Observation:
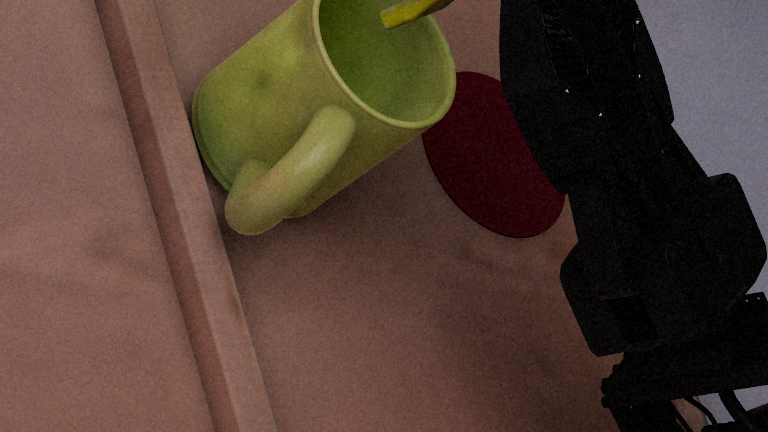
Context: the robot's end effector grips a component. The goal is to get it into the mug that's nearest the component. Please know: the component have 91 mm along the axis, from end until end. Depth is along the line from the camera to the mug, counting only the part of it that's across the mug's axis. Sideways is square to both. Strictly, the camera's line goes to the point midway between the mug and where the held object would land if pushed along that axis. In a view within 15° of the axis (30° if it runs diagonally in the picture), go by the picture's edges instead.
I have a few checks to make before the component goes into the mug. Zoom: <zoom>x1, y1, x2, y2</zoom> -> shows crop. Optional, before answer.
<zoom>300, 0, 540, 240</zoom>
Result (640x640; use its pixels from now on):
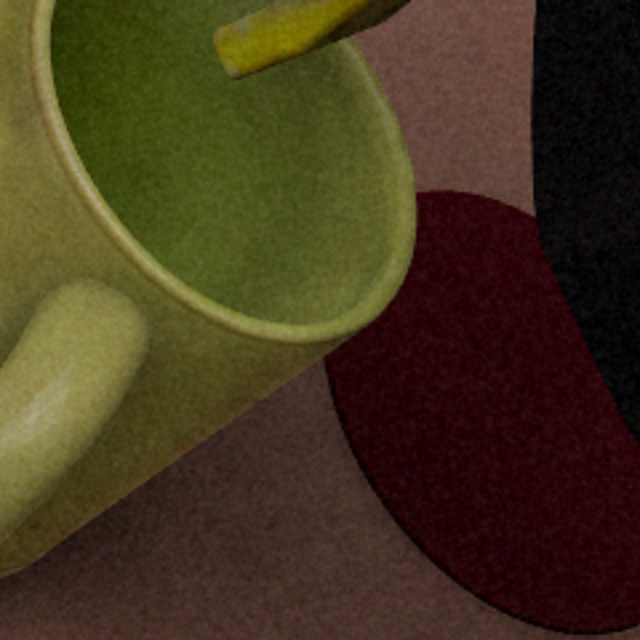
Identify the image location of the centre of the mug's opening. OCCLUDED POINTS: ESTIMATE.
(232, 122)
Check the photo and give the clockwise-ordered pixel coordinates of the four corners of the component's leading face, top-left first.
(204, 35), (281, 4), (301, 54), (224, 85)
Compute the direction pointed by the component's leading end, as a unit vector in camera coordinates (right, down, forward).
[-0.74, 0.25, 0.63]
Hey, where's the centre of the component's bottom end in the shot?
(253, 44)
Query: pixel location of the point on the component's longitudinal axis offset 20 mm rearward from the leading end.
(345, 7)
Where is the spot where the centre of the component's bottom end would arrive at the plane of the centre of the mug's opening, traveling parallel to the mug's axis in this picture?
(242, 52)
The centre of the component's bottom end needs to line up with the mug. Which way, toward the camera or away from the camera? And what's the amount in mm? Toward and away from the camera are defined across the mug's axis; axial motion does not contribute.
toward, 13 mm
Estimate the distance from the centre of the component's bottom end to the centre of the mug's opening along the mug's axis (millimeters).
3 mm
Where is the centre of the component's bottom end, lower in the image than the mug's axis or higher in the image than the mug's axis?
higher
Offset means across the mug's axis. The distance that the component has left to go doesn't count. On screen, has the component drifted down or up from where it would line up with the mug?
Up
